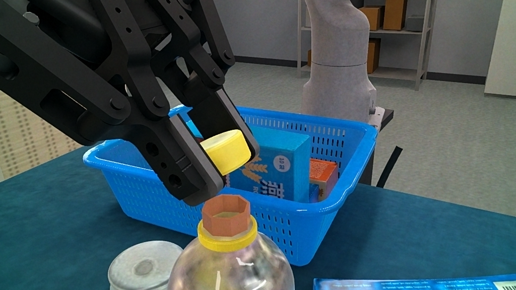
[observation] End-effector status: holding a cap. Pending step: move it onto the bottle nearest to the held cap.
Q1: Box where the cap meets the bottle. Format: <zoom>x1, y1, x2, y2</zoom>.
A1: <zoom>170, 130, 290, 250</zoom>
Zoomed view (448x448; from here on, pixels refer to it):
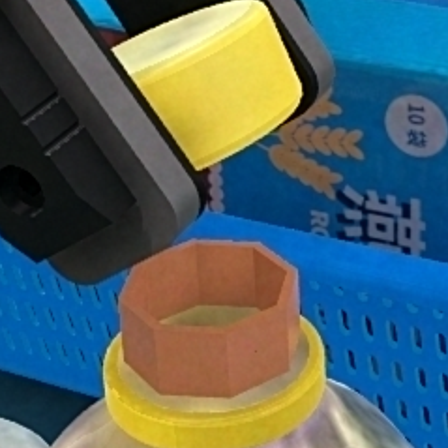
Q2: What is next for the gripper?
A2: Swing the cap's upper end 20° to the right and 13° nearer to the camera, pivoting on its lower end. Then slide it straight on.
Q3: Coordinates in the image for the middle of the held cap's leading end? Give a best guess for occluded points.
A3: (199, 142)
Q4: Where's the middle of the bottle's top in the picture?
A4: (208, 284)
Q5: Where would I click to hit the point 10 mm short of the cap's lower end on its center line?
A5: (166, 71)
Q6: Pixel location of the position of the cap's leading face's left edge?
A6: (92, 189)
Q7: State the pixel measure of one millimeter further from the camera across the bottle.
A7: 4.1
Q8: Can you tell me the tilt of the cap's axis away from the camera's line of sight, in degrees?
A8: 77
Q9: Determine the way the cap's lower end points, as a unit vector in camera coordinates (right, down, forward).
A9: [0.39, 0.90, 0.21]
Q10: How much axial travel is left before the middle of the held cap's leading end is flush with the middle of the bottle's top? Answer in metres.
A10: 0.0213 m
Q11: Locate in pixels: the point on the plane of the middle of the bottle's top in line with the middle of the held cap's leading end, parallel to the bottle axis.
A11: (209, 286)
